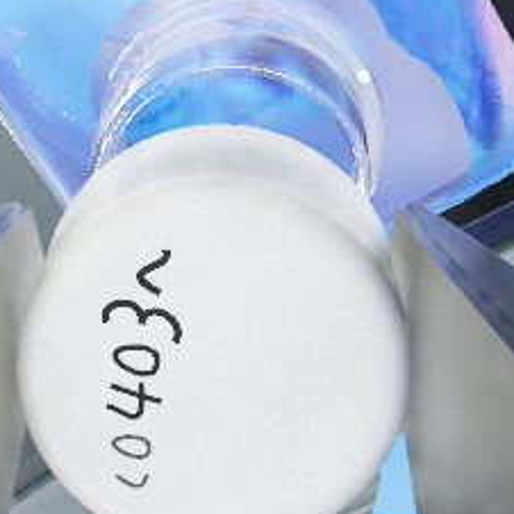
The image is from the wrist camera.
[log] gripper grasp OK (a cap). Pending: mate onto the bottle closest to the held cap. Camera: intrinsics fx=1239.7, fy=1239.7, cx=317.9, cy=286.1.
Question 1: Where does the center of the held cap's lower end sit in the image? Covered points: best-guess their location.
(222, 297)
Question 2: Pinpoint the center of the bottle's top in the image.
(229, 198)
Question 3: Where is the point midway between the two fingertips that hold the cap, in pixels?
(206, 232)
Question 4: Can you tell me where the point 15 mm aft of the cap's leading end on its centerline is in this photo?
(218, 341)
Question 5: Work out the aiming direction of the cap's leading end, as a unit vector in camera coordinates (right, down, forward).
[-0.05, -0.30, 0.95]
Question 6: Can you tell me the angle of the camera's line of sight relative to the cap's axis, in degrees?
18
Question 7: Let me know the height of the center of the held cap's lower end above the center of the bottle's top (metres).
0.0060
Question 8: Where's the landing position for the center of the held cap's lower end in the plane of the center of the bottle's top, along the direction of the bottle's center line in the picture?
(223, 276)
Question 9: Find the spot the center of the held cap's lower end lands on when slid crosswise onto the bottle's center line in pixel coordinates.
(227, 217)
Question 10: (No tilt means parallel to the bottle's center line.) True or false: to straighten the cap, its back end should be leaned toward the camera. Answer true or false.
false
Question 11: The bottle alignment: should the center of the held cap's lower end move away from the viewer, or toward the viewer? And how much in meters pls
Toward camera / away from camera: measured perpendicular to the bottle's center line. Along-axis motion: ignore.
0.0099 m toward
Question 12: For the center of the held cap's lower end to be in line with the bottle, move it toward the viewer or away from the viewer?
toward
